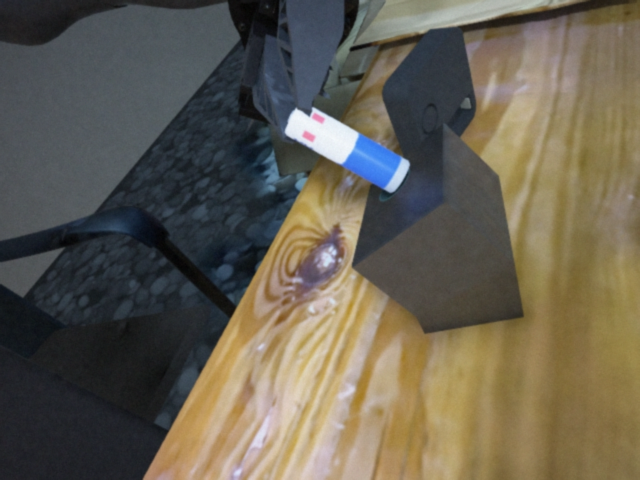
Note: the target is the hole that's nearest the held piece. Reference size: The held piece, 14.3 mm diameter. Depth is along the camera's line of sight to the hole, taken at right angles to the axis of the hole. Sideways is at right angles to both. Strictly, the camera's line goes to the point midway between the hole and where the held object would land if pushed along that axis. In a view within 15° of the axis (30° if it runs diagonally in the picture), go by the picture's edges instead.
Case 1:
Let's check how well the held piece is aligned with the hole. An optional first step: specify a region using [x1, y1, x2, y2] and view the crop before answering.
[270, 70, 440, 240]
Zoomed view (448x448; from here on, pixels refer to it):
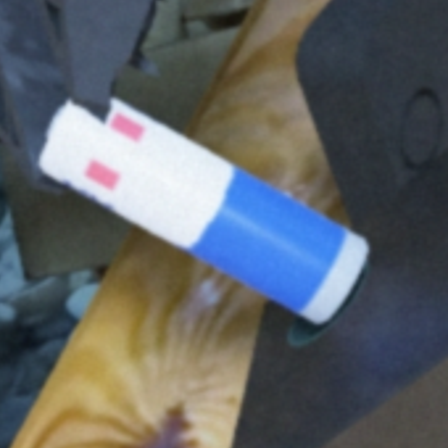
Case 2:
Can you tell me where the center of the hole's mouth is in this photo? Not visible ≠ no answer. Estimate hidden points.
(327, 301)
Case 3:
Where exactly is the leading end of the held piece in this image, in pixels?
(345, 284)
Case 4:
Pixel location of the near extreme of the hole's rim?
(340, 313)
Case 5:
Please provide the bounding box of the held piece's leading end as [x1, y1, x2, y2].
[320, 242, 371, 326]
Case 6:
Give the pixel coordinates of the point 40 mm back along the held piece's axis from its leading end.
(113, 154)
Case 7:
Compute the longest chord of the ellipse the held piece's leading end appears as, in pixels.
97 px
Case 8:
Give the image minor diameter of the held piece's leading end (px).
18 px
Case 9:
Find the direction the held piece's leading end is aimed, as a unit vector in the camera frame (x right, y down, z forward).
[0.88, 0.47, 0.09]
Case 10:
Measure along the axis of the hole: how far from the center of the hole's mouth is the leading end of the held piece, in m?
0.0022 m
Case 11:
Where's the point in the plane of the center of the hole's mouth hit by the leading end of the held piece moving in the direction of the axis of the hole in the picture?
(355, 293)
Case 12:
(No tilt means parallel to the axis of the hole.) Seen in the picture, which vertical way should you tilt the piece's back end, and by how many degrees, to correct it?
Up, 12°
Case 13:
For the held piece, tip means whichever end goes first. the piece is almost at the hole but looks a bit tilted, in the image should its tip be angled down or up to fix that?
its tip should be angled down.
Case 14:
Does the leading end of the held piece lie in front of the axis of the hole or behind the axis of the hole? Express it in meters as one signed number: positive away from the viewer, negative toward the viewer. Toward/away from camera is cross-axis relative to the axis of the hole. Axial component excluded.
-0.0071
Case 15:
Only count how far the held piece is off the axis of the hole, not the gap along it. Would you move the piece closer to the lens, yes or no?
No
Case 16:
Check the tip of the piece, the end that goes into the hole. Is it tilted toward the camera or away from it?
Toward the camera
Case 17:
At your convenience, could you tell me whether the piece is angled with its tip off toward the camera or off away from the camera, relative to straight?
Toward
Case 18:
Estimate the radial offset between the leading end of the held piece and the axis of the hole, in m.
0.0080 m
